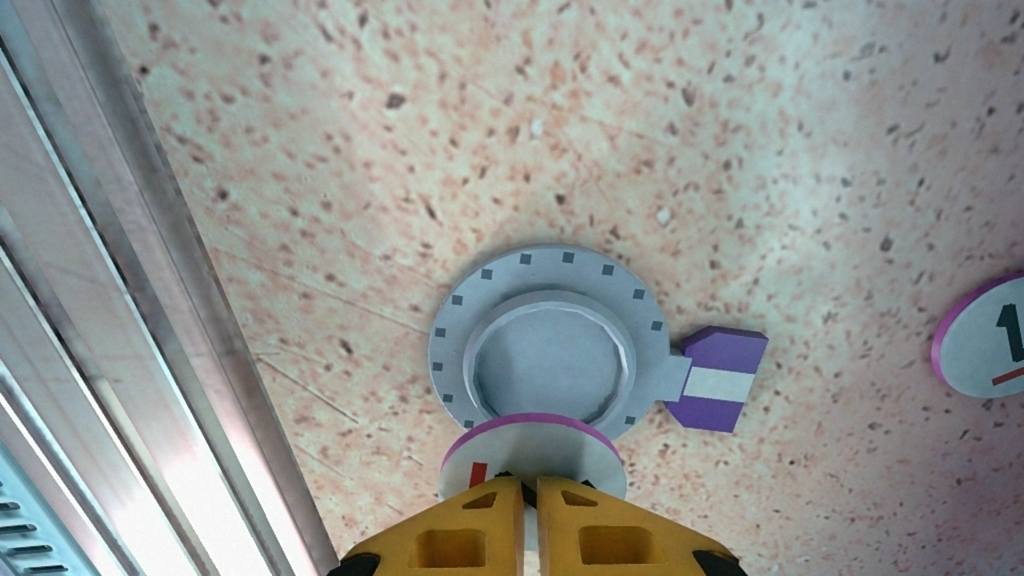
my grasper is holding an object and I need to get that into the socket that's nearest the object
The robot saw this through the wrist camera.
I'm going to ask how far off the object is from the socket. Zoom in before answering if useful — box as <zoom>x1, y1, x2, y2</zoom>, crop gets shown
<zoom>250, 156, 670, 576</zoom>
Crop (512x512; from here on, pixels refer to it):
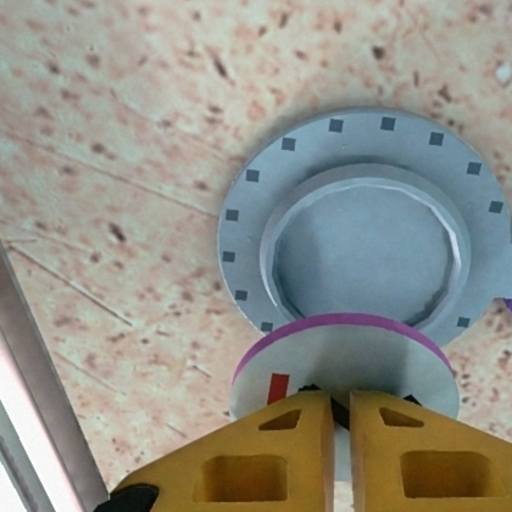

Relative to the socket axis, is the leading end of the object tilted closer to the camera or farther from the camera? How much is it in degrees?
closer, 6 degrees

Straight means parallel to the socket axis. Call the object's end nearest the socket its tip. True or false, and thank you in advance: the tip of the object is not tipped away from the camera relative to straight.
True

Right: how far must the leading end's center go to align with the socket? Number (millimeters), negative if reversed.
6.5

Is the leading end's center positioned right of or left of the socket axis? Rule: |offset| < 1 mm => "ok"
left

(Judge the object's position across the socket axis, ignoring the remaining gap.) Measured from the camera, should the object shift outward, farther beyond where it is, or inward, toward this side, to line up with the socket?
Inward

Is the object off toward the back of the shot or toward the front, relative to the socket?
Toward the back
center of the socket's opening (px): (365, 269)
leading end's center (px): (343, 395)
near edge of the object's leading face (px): (334, 311)
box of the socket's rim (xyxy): [274, 187, 458, 343]
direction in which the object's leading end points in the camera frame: [0.00, -0.45, 0.89]
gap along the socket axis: 30.8 mm
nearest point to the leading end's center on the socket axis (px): (377, 366)
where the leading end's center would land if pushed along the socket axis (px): (339, 293)
